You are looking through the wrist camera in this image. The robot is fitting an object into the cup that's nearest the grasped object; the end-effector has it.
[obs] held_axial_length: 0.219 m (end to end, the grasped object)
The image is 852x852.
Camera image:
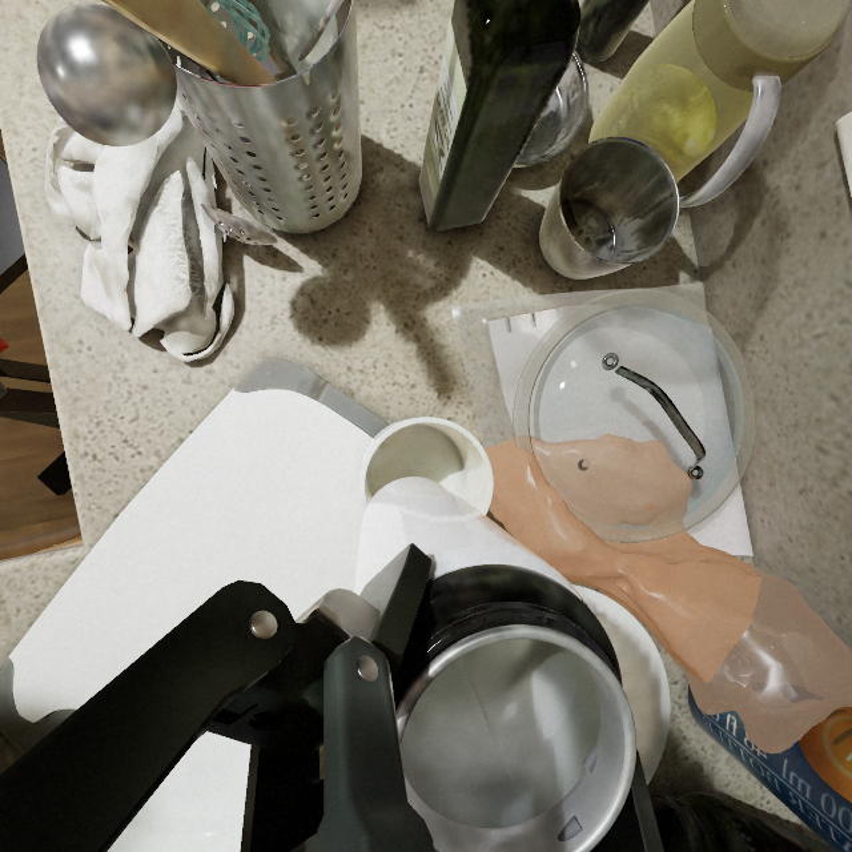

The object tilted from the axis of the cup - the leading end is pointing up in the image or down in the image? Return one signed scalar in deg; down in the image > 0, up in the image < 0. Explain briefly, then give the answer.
Leading end at (413, 527)
50 mm back along its center line: (422, 547)
If it were straight, that would be at (421, 546)
The difference has a component of 0.5 px down in the image
At about 1.76 px/mm, that's 0.5 / 1.76 = 0.3 mm
Its rear end leans asin(0.3 / 50) = 0° that way
Final answer: 0
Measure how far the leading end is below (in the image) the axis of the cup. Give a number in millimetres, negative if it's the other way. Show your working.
Leading end at (413, 527), cup at (427, 484)
Gap along the axis ≈ 3.6 mm
Pushed straight in, it lands at (412, 526)
Its miss has a component of 41.6 px down in the image
Scale that way ≈ 1.46 px/mm
Offset = 41.6 / 1.46 = 28.5 mm
Final answer: 28.5
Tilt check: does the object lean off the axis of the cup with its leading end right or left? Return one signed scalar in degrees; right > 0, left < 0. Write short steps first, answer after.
Leading end at (413, 527)
50 mm back along its center line: (422, 547)
If it were straight, that would be at (421, 546)
The difference has a component of 0.9 px right
At about 1.75 px/mm, that's 0.9 / 1.75 = 0.5 mm
Its rear end leans asin(0.5 / 50) = 1° that way, so its leading end points left
Final answer: -1
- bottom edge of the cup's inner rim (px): (427, 547)
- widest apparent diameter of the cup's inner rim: 125 px
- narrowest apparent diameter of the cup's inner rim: 122 px
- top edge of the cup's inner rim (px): (427, 422)
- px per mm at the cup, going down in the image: 1.5
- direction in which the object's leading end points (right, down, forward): [-0.13, 0.00, 0.99]
